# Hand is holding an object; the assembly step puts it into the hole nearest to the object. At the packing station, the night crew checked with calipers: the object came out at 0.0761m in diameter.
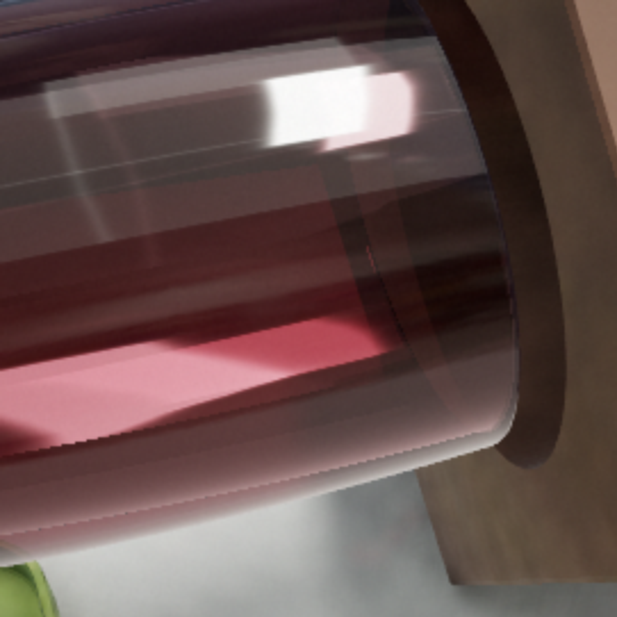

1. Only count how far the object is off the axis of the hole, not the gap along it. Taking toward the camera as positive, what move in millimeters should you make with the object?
2.7 mm
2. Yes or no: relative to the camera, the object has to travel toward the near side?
Yes
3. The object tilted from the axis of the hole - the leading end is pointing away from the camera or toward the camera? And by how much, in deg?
Away, 2 degrees
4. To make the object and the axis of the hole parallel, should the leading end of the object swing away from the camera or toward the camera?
Toward
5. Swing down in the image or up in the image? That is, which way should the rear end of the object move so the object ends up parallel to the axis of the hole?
Up
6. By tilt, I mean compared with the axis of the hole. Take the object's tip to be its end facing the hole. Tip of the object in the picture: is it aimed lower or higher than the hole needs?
higher
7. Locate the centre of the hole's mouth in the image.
(465, 236)
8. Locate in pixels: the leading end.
(419, 218)
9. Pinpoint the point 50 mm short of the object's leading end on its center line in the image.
(80, 287)
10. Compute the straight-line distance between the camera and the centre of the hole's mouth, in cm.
19.3 cm
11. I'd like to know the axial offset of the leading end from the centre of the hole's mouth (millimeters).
6.1 mm
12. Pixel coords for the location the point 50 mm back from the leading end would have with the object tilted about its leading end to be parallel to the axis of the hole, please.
(76, 276)
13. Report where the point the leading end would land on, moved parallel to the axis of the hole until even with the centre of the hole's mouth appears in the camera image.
(455, 212)
